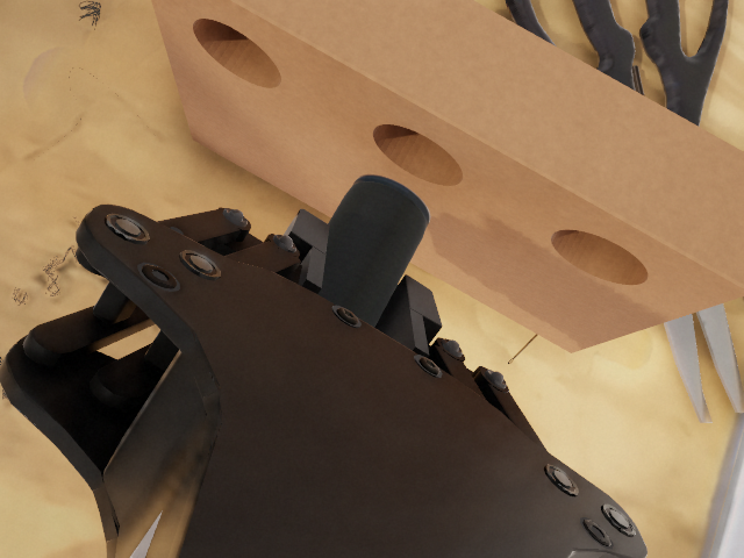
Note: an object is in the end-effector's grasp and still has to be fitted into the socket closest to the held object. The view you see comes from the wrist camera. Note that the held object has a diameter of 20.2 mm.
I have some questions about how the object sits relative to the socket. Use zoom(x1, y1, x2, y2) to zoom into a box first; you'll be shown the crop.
zoom(250, 60, 500, 310)
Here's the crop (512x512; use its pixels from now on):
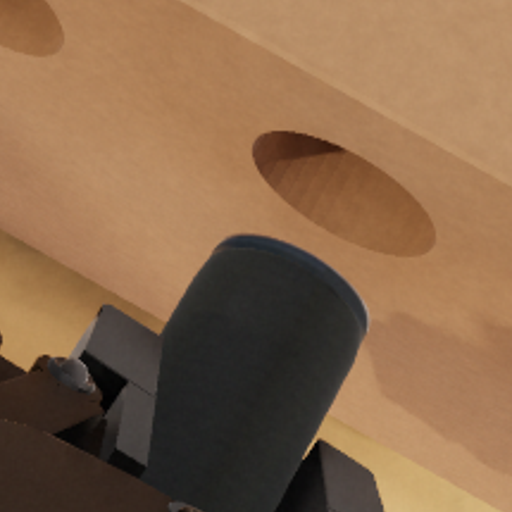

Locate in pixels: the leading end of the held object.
x=291, y=288

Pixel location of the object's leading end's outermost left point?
x=215, y=245

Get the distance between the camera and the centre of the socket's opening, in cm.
18.7 cm

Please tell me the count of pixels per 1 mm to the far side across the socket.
3.4

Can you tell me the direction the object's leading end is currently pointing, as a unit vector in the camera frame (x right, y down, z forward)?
[0.45, -0.82, 0.36]

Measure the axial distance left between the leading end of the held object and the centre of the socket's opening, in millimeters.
11.7 mm

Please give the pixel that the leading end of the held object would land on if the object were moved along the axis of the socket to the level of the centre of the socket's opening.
x=340, y=204

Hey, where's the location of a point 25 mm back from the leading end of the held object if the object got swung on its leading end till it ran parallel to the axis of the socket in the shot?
x=182, y=478

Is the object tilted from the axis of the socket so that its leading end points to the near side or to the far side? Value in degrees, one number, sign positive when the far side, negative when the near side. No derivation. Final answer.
+8

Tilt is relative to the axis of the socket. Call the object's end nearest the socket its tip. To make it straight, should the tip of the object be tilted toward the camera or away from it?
The tip should be tilted 8° toward the camera.

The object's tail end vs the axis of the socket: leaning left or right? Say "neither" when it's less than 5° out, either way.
neither

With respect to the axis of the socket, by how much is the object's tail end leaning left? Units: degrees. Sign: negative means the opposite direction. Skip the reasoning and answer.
0

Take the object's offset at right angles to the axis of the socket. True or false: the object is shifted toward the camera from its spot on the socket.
False

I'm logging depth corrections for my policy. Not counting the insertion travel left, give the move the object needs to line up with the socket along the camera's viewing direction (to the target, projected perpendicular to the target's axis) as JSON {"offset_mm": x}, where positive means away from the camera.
{"offset_mm": -2.3}
